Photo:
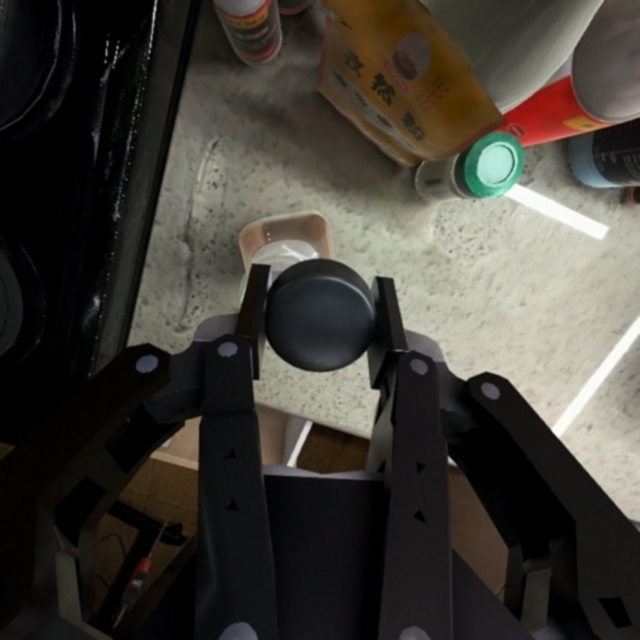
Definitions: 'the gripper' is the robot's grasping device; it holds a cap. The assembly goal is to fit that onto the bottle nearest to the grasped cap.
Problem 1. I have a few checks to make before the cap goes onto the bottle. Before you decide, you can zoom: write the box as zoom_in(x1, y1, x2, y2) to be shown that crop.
zoom_in(210, 190, 450, 430)
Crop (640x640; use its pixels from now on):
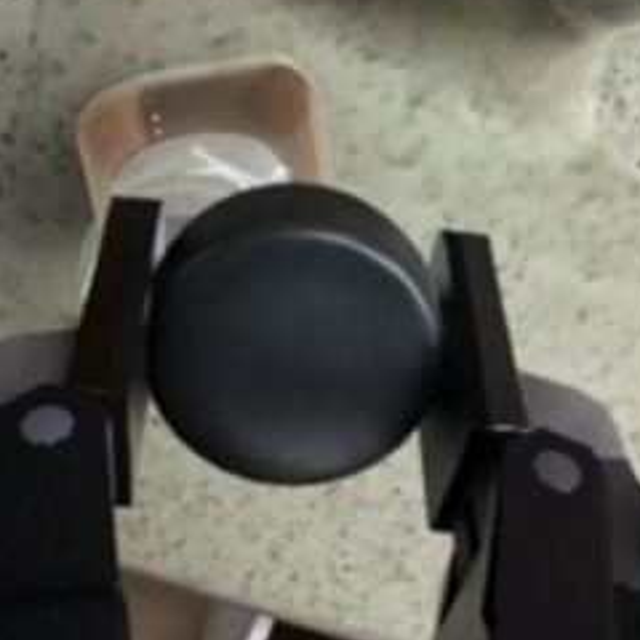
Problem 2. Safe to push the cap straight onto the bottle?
No. Tilt the cap's back end 6 deg toward the camera, pivoting on its leading end. Shift the cap 17 mm left and 6 mm away from the camera. Then guide it straight on.
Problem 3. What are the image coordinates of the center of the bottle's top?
(180, 312)
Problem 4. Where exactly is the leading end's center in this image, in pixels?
(291, 316)
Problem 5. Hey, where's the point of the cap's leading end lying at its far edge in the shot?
(274, 435)
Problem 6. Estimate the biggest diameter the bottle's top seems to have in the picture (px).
196 px
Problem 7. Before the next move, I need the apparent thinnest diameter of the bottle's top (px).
181 px
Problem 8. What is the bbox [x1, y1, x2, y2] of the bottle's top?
[83, 217, 277, 399]
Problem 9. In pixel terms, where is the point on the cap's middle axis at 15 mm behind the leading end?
(294, 364)
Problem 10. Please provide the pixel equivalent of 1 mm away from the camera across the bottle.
6.0
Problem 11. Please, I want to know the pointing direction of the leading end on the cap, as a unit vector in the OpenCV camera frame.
[-0.03, -0.43, 0.90]
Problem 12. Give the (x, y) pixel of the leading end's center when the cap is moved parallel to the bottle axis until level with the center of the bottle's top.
(288, 287)
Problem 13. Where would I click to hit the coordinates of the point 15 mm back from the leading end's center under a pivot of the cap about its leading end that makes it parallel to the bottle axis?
(294, 353)
